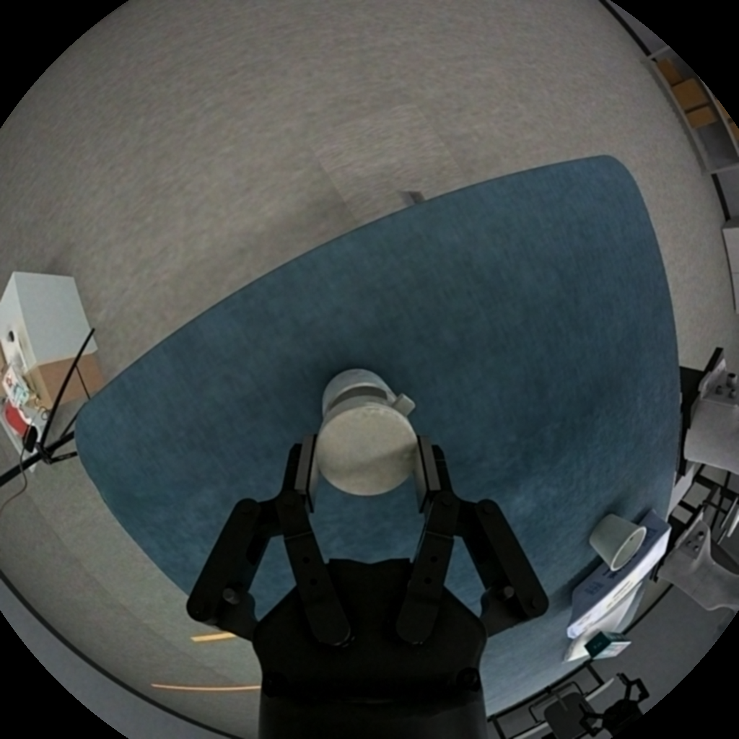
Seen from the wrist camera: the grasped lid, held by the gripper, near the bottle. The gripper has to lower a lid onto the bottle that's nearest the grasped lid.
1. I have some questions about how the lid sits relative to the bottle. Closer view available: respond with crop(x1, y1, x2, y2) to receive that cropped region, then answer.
crop(240, 340, 420, 520)
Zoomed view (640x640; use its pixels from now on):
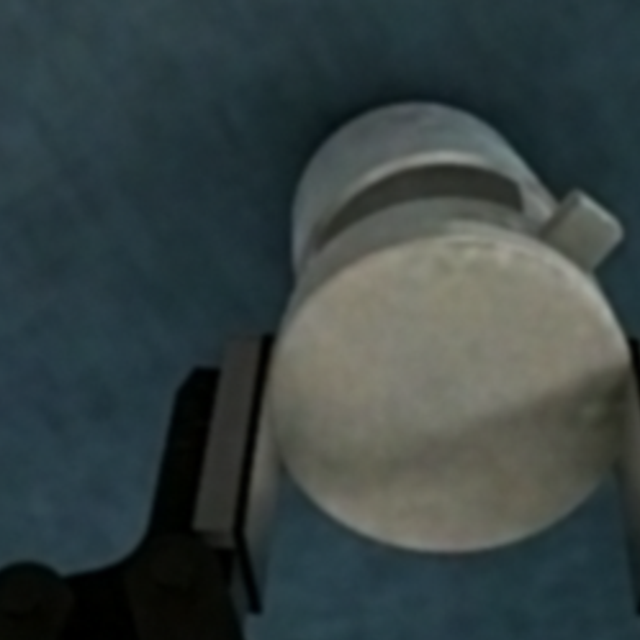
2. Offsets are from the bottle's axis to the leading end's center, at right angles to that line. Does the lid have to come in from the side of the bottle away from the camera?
Yes
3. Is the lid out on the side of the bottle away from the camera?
Yes
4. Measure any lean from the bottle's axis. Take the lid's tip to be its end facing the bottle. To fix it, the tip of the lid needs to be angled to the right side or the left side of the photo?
It needs to be angled to the left side.
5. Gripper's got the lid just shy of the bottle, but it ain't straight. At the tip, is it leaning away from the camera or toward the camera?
Toward
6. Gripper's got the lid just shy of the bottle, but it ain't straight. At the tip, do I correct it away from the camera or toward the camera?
Away
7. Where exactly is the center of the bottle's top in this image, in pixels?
[442, 294]
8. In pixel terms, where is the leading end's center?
[447, 350]
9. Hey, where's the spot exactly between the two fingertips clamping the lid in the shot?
[449, 392]
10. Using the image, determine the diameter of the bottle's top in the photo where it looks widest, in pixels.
294 px
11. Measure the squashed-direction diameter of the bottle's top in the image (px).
271 px
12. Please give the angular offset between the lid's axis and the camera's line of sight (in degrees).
27.6°
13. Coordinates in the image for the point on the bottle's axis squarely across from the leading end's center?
[446, 307]
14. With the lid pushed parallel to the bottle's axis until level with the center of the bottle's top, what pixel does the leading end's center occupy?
[442, 336]
